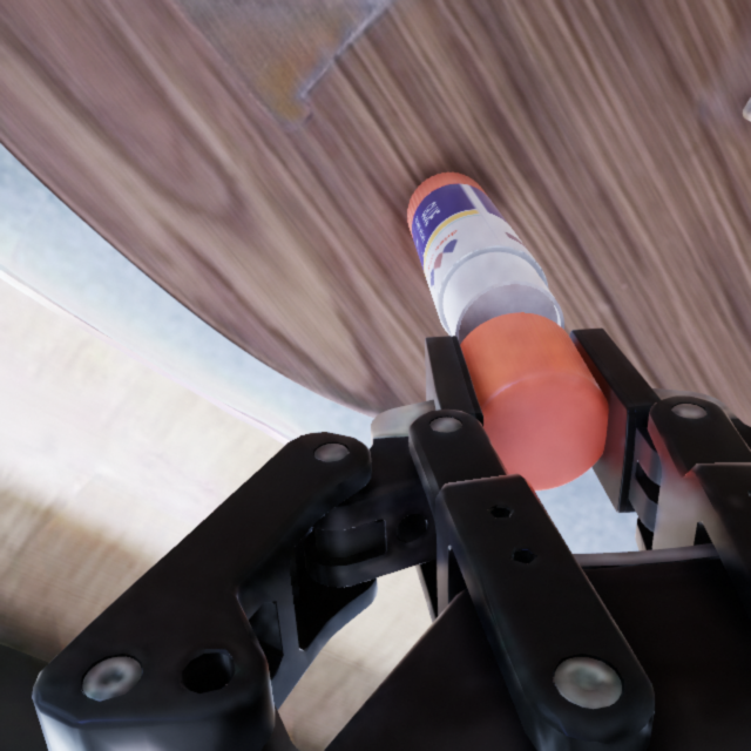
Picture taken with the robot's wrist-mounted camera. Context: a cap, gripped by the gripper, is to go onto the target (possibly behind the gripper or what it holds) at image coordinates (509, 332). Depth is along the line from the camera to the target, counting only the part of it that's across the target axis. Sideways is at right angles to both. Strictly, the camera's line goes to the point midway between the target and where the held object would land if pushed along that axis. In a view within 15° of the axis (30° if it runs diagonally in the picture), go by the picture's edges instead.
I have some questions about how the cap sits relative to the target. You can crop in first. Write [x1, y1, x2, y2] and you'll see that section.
[400, 210, 630, 440]
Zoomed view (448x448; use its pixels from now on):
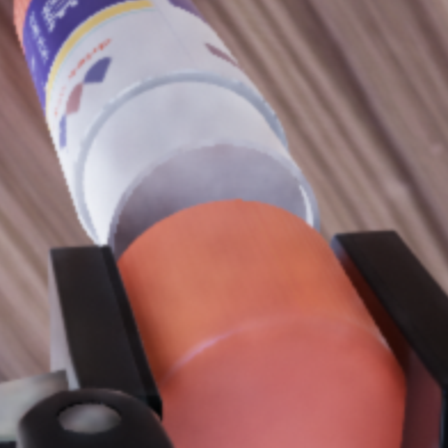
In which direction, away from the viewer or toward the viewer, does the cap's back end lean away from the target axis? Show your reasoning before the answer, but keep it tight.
Leading end at (220,311)
20 mm back along its center line: (263,409)
If it were straight, that would be at (264,402)
The difference has a component of 6.0 px away from the viewer
At about 8.7 px/mm, that's 6.0 / 8.7 = 0.7 mm
Its back end leans asin(0.7 / 20) = 2° that way, so its leading end points toward the viewer
Final answer: away
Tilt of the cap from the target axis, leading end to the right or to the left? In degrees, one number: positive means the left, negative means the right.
-1
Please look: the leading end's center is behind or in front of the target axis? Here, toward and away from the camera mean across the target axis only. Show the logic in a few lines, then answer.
Leading end at (220,311), target at (213,239)
Gap along the axis ≈ 6.2 mm
Pushed straight on, it lands at (209,287)
Its miss has a component of 41.1 px away from the viewer
Scale that way ≈ 7.97 px/mm
Offset = 41.1 / 7.97 = 5.2 mm
Final answer: behind
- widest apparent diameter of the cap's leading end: 250 px
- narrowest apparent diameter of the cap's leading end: 210 px
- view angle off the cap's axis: 31°
